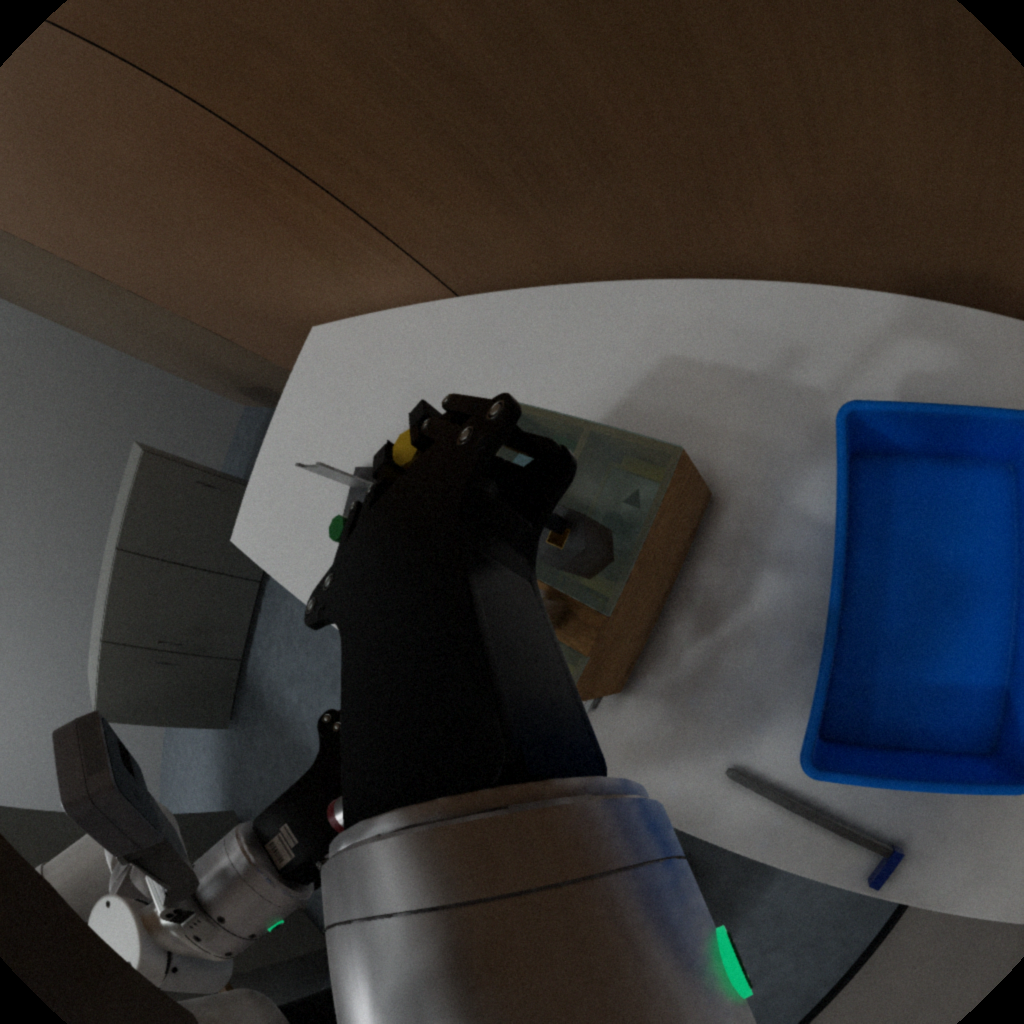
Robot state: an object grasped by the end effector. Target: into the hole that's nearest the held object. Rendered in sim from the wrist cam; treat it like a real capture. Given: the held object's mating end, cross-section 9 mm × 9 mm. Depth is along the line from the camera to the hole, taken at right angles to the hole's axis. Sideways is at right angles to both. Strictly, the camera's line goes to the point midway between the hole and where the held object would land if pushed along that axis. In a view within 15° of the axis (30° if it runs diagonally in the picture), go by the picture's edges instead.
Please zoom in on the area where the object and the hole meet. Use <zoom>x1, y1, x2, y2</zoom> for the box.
<zoom>520, 470, 620, 570</zoom>
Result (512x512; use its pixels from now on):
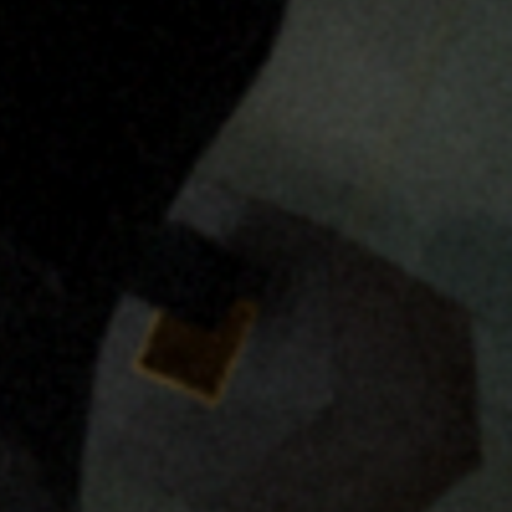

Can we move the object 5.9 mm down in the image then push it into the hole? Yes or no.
No. Roll the object 6.5° counterclockwise, as seen from its back end. Then make that move, and push it straight in.

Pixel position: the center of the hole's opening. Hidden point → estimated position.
[195, 337]

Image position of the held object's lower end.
[215, 287]

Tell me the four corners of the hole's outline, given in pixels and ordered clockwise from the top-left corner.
[177, 275], [255, 308], [214, 400], [137, 365]

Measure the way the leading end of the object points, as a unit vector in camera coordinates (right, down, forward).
[0.55, 0.26, 0.79]

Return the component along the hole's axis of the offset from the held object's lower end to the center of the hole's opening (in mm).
0.8

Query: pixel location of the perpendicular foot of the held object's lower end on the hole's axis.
[192, 336]

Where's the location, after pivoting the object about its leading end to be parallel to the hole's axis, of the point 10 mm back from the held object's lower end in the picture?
[170, 265]

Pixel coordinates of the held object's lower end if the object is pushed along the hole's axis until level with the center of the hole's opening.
[218, 288]
